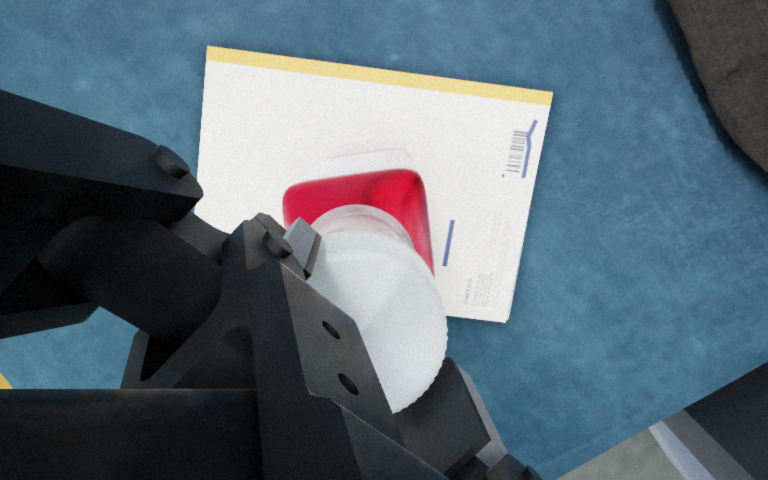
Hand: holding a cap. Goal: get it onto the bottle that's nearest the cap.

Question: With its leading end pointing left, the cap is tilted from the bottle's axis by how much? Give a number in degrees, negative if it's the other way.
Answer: 0
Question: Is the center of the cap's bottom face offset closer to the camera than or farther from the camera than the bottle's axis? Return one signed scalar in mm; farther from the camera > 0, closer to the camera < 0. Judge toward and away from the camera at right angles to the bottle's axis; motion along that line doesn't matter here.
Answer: -3
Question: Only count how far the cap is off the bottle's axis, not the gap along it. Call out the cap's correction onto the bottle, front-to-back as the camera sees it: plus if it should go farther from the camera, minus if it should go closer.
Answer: +3 mm
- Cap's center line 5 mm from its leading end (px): (357, 317)
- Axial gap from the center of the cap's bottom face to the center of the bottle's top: 31 mm
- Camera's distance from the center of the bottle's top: 17.1 cm
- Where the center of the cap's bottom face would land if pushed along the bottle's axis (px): (362, 274)
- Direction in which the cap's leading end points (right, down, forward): [-0.01, -0.24, 0.97]
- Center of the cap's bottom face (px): (358, 309)
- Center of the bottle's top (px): (353, 282)
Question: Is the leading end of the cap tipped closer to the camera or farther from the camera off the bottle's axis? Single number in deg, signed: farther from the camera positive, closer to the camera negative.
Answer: -1
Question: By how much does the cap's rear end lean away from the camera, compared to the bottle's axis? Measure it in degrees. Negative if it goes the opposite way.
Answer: 1
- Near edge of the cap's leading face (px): (370, 229)
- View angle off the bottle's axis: 17°
